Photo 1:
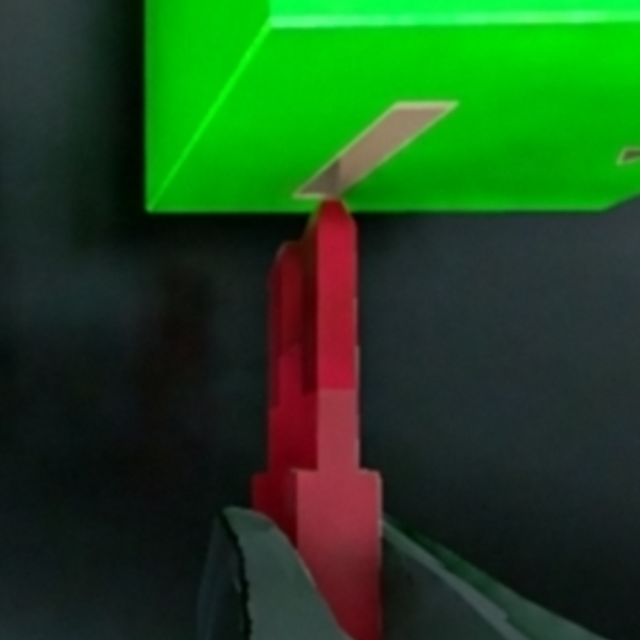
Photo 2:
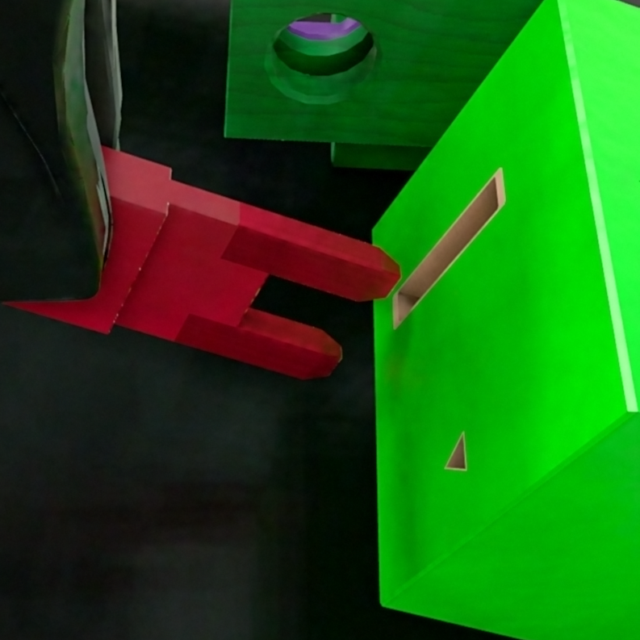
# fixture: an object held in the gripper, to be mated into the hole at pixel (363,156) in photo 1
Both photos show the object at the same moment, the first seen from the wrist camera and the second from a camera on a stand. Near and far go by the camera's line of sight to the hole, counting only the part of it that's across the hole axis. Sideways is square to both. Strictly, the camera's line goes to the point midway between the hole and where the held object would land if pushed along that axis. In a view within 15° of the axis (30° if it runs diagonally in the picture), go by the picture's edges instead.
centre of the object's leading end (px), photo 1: [307, 226]
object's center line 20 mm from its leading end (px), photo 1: [308, 362]
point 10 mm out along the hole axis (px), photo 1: [364, 236]
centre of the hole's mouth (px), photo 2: [444, 253]
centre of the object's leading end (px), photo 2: [363, 323]
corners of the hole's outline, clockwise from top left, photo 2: [495, 175], [498, 208], [398, 323], [397, 292]
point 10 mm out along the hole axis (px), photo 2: [378, 233]
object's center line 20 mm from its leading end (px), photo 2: [241, 285]
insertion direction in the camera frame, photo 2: [0.95, 0.25, 0.18]
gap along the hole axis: 3 mm
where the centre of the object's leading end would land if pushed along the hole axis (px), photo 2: [382, 328]
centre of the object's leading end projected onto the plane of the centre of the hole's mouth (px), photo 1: [306, 205]

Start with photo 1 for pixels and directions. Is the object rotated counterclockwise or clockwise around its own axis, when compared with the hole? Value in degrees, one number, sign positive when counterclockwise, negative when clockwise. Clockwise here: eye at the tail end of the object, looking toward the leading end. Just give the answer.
+7

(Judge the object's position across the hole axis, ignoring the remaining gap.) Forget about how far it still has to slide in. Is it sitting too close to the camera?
No

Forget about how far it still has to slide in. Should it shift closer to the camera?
Yes

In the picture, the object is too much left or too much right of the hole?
Too much left

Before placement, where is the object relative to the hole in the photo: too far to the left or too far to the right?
It's too far to the left.

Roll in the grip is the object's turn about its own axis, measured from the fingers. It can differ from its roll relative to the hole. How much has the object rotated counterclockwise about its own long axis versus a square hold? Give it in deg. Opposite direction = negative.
+6

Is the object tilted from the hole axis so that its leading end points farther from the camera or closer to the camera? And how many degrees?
1° farther

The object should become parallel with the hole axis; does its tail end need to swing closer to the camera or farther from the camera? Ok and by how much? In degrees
1° farther

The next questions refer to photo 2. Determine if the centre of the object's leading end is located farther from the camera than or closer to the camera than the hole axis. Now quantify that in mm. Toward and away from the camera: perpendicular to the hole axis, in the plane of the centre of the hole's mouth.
13 mm farther
